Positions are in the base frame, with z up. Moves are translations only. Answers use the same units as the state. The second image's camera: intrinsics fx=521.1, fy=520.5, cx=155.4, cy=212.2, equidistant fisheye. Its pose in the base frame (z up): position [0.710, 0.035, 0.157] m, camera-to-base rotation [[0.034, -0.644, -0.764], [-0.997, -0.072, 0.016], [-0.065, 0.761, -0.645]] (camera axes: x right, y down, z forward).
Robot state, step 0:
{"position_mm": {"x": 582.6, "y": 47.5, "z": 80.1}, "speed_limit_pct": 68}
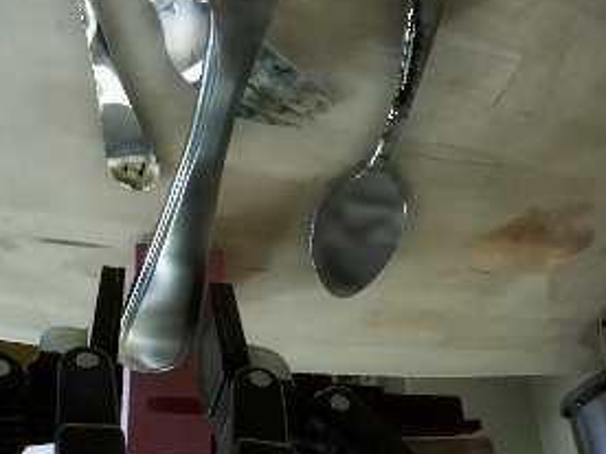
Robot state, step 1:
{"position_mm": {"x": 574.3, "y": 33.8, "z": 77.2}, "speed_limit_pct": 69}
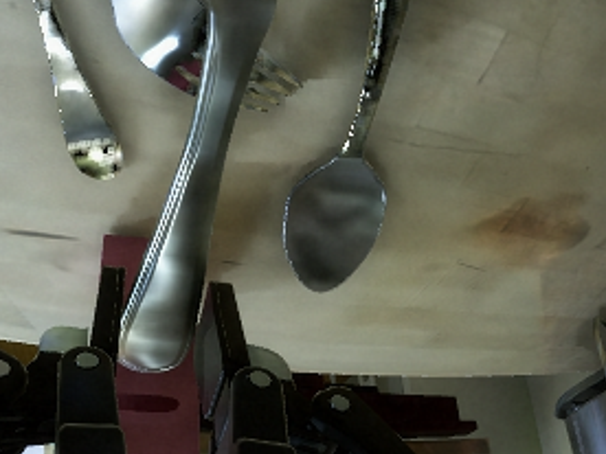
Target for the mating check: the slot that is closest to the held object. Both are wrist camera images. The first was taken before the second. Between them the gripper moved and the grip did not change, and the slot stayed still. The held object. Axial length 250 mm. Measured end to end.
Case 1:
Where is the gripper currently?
{"x": 574.3, "y": 33.8, "z": 77.2}
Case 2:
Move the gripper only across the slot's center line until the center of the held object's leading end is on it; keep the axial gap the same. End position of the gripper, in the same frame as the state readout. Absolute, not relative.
{"x": 574.2, "y": 32.7, "z": 84.4}
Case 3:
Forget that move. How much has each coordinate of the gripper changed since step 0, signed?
{"x": -8.3, "y": -13.7, "z": -2.9}
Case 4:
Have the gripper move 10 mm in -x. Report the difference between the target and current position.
{"x": -10.0, "y": 0.0, "z": 0.0}
